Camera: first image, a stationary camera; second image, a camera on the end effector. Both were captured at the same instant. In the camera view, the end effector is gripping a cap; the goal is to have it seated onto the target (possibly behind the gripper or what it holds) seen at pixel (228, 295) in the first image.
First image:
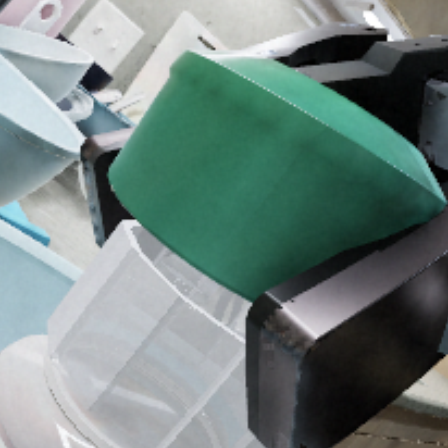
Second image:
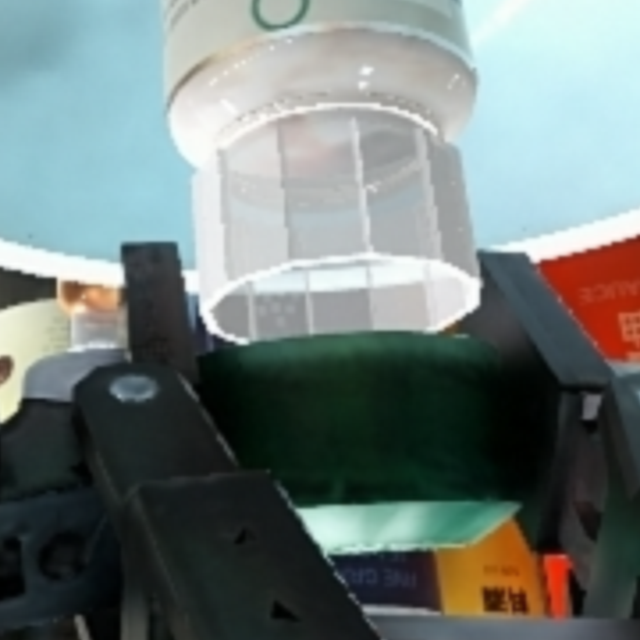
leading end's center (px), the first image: (237, 250)
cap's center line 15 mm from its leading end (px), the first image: (298, 156)
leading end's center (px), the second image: (328, 359)
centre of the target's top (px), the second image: (338, 308)
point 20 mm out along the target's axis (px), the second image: (356, 468)
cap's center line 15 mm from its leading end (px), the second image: (342, 482)
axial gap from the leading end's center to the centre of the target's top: 6 mm
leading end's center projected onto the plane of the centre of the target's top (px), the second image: (323, 314)
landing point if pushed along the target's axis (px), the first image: (211, 284)
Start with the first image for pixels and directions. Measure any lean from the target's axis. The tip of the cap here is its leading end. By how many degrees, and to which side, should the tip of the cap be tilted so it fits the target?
3° to the left
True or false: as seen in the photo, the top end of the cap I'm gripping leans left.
True
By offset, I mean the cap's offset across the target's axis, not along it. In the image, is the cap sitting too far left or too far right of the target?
Left
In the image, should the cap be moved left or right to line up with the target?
Right
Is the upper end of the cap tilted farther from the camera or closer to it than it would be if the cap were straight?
closer
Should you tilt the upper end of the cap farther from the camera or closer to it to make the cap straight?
farther
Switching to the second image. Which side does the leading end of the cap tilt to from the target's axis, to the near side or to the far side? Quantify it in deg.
7° to the near side
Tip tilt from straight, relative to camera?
7° toward the camera.
